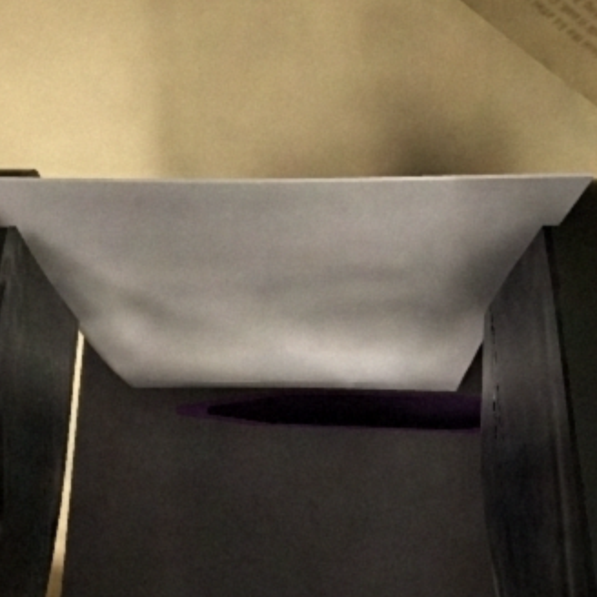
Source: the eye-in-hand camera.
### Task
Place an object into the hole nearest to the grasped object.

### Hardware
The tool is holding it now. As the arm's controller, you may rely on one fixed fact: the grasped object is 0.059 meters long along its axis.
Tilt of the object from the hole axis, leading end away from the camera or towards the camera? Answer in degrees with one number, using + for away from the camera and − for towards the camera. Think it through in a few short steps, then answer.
If it were straight, the object would be seen about 18° from end-on
It's seen about 12° from end-on
Its back end leans 18 - 12 = 6° towards the camera, so its leading end points away from the camera
Answer: 6
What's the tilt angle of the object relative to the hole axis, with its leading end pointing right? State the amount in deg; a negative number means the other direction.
2
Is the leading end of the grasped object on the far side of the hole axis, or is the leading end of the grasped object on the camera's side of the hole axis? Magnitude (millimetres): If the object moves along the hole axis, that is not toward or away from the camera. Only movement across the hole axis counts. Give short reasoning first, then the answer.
Leading end at x=290, y=387, hole at x=371, y=410
Gap along the axis ≈ 1.7 mm
Pushed straight in, it lands at x=290, y=392
Its miss has a component of 4.7 px away from the camera
Scale that way ≈ 8.17 px/mm
Offset = 4.7 / 8.17 = 0.6 mm
Answer: far side, 0.6 mm
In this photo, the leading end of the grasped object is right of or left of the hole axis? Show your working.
Leading end at x=290, y=387, hole at x=371, y=410
Gap along the axis ≈ 1.7 mm
Pushed straight in, it lands at x=290, y=392
Its miss has a component of 82.8 px left
Scale that way ≈ 8.59 px/mm
Offset = 82.8 / 8.59 = 9.6 mm
Answer: left
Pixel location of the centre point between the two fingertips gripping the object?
x=276, y=238
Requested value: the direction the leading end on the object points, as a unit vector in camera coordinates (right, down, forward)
[0.13, 0.34, 0.93]
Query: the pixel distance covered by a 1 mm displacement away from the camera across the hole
8.2
